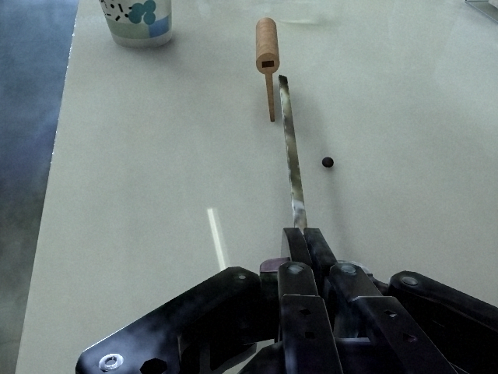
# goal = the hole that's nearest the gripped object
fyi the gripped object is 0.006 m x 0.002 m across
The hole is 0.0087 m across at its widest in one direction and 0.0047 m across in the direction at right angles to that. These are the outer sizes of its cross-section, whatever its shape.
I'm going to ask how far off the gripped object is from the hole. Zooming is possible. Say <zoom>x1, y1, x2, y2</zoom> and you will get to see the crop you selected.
<zoom>230, 50, 330, 150</zoom>
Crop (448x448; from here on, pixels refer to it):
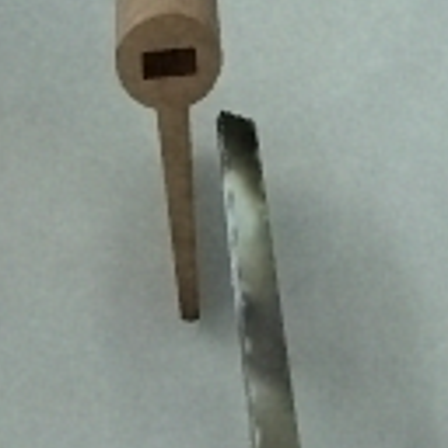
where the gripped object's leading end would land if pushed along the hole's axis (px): (233, 97)
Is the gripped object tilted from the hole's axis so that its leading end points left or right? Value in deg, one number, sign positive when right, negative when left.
-1
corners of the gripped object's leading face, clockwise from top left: (220, 109), (256, 121), (250, 132), (215, 120)
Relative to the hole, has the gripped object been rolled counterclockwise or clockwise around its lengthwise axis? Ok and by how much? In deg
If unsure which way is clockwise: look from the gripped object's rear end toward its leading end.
26 degrees clockwise
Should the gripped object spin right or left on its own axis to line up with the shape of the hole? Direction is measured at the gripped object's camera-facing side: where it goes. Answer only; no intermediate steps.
left
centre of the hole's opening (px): (168, 63)
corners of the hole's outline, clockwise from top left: (139, 52), (195, 46), (197, 74), (142, 79)
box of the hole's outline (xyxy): [139, 46, 197, 79]
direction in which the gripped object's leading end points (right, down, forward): [0.00, -0.72, 0.69]
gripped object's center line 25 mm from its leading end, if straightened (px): (244, 208)
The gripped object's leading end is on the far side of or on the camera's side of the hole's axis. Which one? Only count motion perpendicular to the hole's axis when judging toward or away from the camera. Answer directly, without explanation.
far side
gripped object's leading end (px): (235, 121)
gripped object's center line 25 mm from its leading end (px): (246, 209)
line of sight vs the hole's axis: 28 degrees
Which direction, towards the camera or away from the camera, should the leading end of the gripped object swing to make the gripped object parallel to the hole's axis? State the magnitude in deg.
0 degrees
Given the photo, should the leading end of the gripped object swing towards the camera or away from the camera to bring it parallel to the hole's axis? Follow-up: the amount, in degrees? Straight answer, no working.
0 degrees
